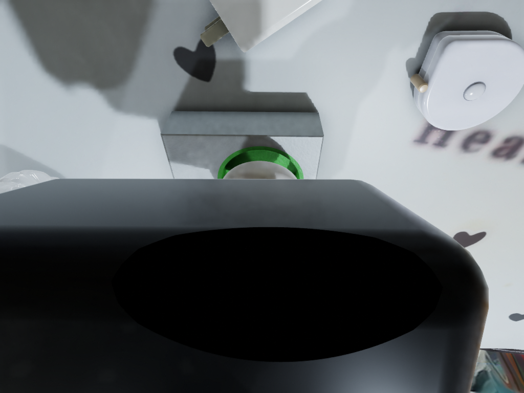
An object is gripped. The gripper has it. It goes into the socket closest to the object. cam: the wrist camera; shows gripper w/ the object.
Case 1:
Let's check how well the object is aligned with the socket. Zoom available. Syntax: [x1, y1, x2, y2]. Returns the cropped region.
[200, 100, 360, 260]
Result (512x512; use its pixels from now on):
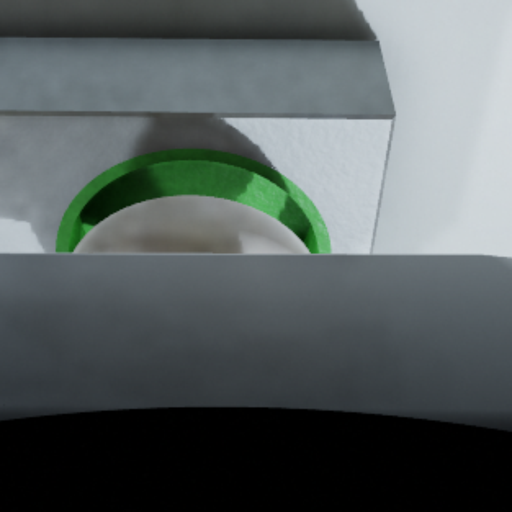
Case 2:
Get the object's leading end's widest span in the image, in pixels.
258
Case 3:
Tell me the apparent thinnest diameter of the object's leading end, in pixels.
189
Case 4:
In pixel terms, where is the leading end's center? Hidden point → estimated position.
(192, 297)
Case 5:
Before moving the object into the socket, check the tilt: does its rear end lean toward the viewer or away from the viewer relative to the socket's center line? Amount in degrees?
1° toward
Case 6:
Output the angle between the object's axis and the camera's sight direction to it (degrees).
43
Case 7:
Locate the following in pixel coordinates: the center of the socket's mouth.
(193, 263)
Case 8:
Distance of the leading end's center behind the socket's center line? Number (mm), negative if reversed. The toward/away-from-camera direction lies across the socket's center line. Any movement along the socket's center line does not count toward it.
-3.2
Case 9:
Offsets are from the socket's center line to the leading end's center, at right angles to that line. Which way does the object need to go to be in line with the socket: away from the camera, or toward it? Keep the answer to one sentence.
It needs to go away from the camera.
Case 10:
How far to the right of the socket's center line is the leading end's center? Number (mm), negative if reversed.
0.2
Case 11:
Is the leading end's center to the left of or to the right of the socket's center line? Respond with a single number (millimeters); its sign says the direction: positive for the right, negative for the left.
0.2
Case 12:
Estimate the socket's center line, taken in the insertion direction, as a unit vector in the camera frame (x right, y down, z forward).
[0.03, -0.70, 0.71]
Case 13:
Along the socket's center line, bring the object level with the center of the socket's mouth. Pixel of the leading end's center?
(194, 251)
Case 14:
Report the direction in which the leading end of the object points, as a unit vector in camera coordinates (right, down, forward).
[0.03, -0.69, 0.72]
